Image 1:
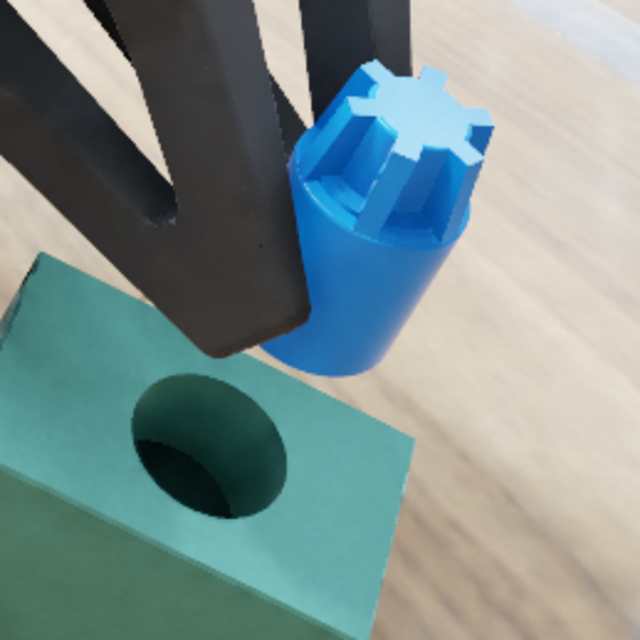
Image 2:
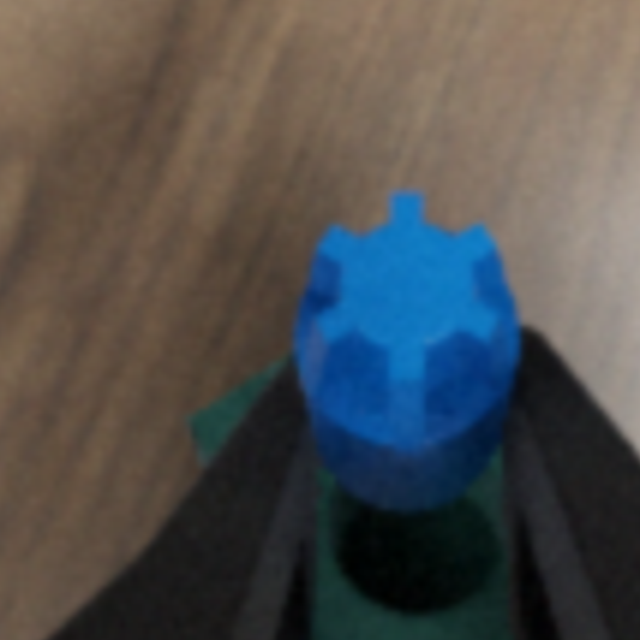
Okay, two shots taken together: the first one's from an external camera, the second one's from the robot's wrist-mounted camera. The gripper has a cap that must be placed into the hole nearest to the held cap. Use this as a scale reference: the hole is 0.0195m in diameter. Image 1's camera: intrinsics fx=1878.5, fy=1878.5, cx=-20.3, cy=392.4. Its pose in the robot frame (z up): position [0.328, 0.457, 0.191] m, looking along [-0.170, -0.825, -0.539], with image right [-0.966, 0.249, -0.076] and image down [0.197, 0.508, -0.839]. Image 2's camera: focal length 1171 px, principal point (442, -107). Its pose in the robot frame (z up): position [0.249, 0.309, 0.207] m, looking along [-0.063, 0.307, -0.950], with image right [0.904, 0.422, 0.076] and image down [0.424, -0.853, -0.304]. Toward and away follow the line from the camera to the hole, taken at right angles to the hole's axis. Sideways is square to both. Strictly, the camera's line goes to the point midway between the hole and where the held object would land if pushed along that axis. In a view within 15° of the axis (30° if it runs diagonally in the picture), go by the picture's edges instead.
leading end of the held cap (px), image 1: (310, 313)
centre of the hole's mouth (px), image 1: (210, 444)
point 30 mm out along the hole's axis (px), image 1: (330, 292)
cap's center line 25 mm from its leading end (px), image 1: (405, 139)
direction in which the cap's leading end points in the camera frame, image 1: [-0.23, 0.63, 0.74]
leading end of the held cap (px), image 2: (408, 409)
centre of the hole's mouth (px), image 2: (418, 514)
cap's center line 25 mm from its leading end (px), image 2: (407, 300)
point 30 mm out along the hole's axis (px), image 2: (414, 379)
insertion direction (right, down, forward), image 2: [0.00, 0.76, 0.65]
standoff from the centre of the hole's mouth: 25 mm
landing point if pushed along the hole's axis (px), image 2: (412, 519)
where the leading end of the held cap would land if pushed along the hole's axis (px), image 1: (211, 439)
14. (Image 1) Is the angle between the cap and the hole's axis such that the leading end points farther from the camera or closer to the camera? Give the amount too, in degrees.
closer, 2°
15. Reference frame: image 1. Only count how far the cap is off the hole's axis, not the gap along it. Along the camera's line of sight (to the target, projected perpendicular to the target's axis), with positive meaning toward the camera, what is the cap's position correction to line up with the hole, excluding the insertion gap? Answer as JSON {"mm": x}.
{"mm": 1}
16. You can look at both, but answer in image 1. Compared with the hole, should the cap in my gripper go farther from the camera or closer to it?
It should go closer to the camera.
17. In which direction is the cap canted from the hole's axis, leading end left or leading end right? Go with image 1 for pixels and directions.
right
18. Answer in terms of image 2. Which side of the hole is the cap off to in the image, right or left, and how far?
Left, 1 mm
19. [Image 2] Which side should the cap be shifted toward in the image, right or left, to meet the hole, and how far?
Right, 1 mm
